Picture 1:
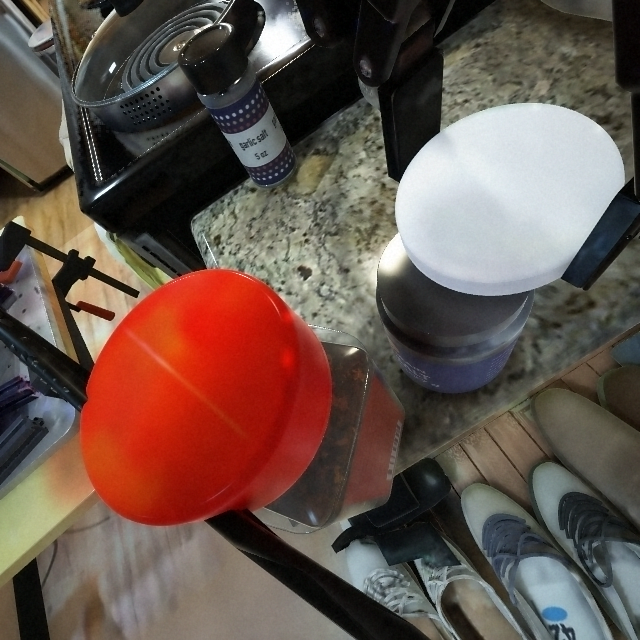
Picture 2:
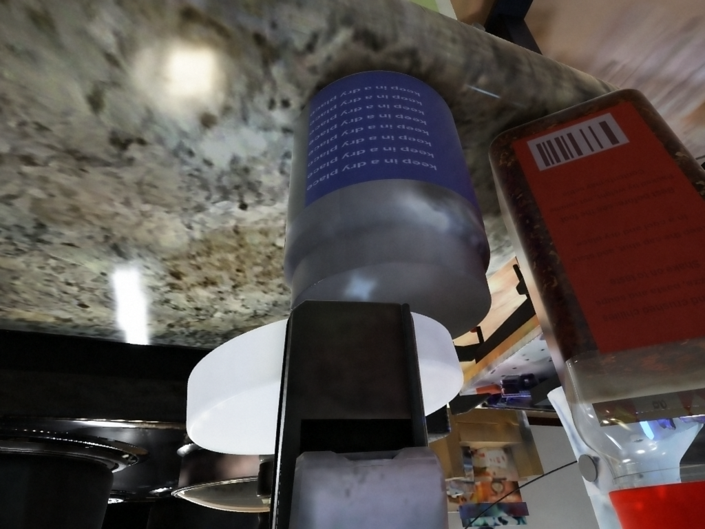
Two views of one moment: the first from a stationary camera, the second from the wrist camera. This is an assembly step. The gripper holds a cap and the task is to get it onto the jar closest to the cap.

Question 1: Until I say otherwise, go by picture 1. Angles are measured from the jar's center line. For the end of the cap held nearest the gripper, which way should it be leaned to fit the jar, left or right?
right
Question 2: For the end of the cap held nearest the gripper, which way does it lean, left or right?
left
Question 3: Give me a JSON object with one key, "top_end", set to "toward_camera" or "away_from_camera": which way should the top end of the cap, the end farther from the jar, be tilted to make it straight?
{"top_end": "away_from_camera"}
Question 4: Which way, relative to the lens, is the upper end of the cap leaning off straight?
Toward the lens
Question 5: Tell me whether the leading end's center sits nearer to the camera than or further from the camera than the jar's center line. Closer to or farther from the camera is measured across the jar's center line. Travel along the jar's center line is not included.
further
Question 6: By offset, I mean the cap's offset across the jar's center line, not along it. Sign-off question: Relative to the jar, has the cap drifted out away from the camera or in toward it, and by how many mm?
Out away from the camera, 13.7 mm
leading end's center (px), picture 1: (494, 207)
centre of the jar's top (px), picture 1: (449, 267)
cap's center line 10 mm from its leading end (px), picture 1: (495, 190)
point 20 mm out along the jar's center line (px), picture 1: (449, 236)
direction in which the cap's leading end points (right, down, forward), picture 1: [0.39, 0.27, 0.88]
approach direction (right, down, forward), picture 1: [0.33, 0.41, 0.85]
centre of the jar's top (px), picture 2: (389, 318)
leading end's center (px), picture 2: (326, 372)
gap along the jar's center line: 17.6 mm
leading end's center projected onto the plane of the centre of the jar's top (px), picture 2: (326, 311)
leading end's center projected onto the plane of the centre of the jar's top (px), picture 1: (489, 238)
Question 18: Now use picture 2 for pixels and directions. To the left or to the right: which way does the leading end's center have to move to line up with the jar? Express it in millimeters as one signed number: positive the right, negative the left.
18.3
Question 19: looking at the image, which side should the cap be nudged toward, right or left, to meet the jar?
right
